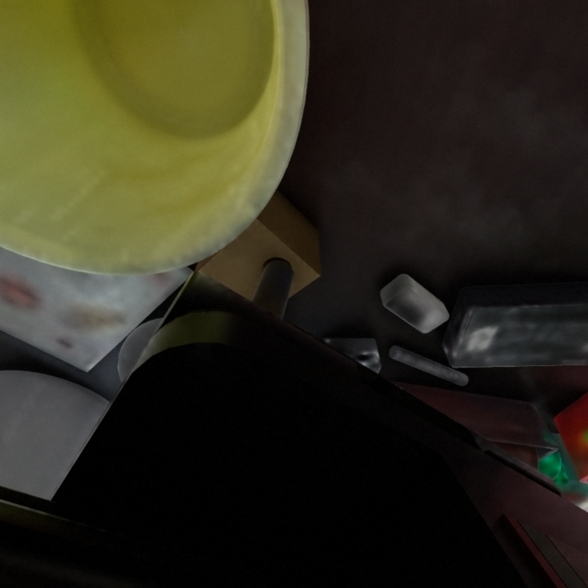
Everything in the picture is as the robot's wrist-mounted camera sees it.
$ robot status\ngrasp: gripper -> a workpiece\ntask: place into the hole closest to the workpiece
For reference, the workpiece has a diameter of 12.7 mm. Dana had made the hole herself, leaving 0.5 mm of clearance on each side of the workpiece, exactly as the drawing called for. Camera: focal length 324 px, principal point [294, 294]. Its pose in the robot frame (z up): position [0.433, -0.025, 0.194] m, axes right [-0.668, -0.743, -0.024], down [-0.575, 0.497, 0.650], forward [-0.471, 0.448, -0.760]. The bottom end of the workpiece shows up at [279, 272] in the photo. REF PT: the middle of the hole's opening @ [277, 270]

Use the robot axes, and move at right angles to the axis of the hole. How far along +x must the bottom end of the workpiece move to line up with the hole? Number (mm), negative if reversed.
-2.1
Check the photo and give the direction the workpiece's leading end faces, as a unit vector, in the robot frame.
[-0.12, -0.07, -0.99]
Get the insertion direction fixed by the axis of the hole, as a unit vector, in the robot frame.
[0.00, 0.00, -1.00]
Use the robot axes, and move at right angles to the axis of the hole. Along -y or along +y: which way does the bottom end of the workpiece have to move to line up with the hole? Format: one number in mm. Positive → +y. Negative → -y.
4.0
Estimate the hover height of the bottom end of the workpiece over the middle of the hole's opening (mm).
7.6 mm
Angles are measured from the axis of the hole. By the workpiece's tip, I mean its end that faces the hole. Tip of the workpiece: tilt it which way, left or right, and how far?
8° to the left
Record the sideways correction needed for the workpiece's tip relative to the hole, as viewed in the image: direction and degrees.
Left, 8°
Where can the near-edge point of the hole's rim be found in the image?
[278, 257]
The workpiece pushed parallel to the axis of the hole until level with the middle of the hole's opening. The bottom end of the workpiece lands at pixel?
[280, 262]
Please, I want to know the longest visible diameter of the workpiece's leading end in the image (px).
30 px
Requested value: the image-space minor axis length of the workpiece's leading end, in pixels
24 px
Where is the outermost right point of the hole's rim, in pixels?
[292, 271]
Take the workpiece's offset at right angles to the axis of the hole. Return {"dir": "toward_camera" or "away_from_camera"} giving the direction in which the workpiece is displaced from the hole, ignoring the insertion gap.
{"dir": "toward_camera"}
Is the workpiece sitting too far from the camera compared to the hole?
No
